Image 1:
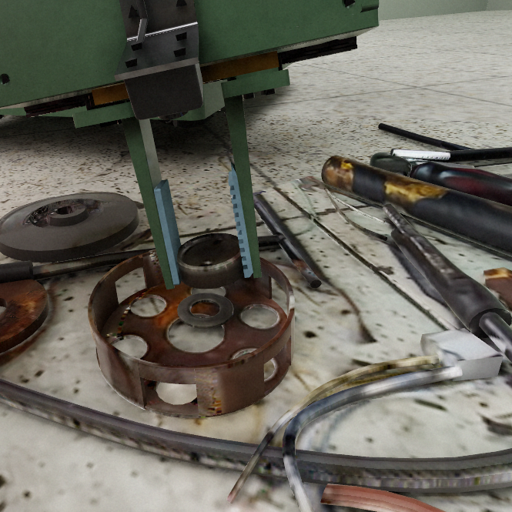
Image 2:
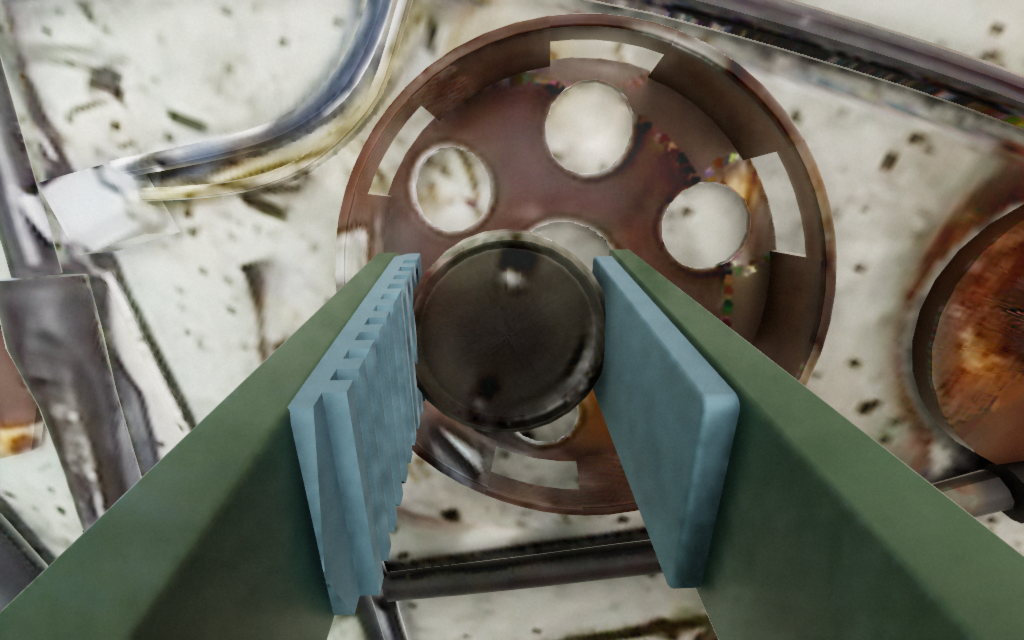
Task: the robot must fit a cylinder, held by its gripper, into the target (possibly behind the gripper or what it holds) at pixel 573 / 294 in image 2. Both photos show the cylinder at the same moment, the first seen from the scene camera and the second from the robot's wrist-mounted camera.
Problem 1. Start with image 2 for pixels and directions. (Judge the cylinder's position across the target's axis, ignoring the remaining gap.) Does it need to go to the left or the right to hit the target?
right

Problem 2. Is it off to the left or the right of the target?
left

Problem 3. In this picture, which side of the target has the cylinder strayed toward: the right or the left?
It has strayed toward the left.

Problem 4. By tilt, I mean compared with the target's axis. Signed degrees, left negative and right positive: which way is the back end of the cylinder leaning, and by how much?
+8°

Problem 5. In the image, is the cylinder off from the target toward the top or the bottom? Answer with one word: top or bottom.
bottom
